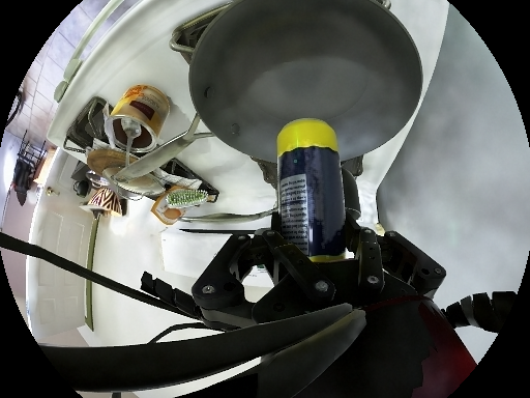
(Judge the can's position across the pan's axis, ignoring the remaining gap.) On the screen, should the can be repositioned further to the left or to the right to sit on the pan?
It should be repositioned further to the right.

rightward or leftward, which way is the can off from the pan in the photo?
leftward

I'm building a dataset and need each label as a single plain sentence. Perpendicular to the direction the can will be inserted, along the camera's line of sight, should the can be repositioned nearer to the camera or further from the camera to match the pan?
It should be repositioned nearer to the camera.

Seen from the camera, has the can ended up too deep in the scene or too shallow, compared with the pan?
Too deep

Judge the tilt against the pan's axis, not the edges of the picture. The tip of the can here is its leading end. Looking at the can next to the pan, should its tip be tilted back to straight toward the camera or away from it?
Its tip should be tilted back away from the camera.

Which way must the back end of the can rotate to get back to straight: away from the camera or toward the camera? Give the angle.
Toward the camera, 10°

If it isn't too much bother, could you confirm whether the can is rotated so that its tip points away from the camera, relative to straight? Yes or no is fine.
No
